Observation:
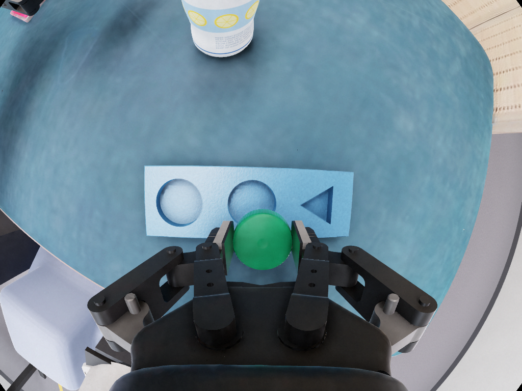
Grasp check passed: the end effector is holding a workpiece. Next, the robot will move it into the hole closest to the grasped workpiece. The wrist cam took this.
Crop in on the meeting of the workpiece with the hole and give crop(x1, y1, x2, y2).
crop(170, 170, 320, 320)
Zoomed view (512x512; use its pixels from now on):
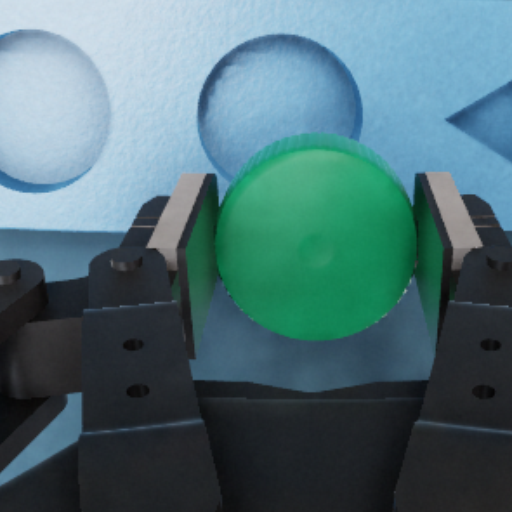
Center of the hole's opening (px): [280, 117]
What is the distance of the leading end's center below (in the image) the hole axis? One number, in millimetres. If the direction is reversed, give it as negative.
19.4
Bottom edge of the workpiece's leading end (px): [316, 314]
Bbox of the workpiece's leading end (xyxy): [220, 131, 412, 314]
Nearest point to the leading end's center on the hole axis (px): [293, 139]
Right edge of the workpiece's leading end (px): [411, 225]
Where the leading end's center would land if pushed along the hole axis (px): [300, 191]
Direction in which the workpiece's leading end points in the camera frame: [0.01, -0.09, 1.00]
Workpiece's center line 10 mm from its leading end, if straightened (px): [322, 240]
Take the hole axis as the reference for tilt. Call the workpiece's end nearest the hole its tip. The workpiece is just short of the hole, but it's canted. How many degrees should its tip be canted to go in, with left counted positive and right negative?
+7°
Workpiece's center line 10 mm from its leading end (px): [316, 239]
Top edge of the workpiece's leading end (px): [316, 131]
